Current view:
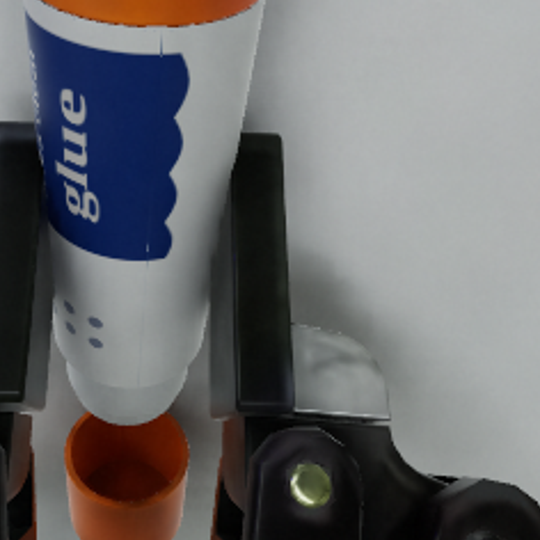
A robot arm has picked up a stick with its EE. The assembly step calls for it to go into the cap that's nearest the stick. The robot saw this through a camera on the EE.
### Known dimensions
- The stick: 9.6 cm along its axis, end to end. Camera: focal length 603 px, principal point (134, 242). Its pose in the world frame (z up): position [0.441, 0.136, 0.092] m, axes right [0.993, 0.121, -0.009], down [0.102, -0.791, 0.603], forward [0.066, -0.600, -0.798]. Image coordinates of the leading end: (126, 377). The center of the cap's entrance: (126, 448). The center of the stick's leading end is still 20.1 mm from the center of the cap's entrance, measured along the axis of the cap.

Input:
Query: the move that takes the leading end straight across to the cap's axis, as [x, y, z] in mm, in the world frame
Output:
[0.2, 0.0, 2.8]
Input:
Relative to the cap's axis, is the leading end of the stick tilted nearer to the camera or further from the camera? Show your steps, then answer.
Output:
If it were straight, the stick would be seen about 40° from end-on
It's seen about 34° from end-on
Its tail end leans 40 - 34 = 6° nearer to the camera, so its leading end points further from the camera
=> further
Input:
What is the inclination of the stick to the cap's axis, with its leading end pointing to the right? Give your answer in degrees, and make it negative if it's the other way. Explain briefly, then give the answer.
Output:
Leading end at (126, 377)
50 mm back along its center line: (135, 182)
If it were straight, that would be at (128, 159)
The difference has a component of 7.4 px to the right
At about 6.74 px/mm, that's 7.4 / 6.74 = 1.1 mm
Its tail end leans asin(1.1 / 50) = 1° that way, so its leading end points to the left
=> -1
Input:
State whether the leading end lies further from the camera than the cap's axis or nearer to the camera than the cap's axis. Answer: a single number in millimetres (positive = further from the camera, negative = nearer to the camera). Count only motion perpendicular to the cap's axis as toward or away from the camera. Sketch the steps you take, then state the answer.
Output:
Leading end at (126, 377), cap at (126, 448)
Gap along the axis ≈ 20.1 mm
Pushed straight in, it lands at (126, 437)
Its miss has a component of 11.1 px further from the camera
Scale that way ≈ 3.94 px/mm
Offset = 11.1 / 3.94 = 2.8 mm
=> 2.8
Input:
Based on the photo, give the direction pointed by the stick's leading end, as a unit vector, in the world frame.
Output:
[0.08, -0.99, -0.12]
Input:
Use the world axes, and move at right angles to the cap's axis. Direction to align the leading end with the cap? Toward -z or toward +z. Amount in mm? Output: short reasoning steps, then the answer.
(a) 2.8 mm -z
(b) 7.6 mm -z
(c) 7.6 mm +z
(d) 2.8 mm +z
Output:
Move to the right ≈ 0.2 mm, along [0.99, 0.11, -0.01]
Move further from the camera ≈ -2.8 mm, along [-0.01, 0.00, -1.00]
z: 0.2 × -0.01 + -2.8 × -1.0 = 2.8 mm
=> d
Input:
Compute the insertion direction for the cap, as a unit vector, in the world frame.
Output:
[0.11, -0.99, 0.00]
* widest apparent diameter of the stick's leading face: 104 px
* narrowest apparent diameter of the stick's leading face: 89 px
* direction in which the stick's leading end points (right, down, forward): [-0.04, 0.72, 0.69]
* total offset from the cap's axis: 2.8 mm
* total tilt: 7°
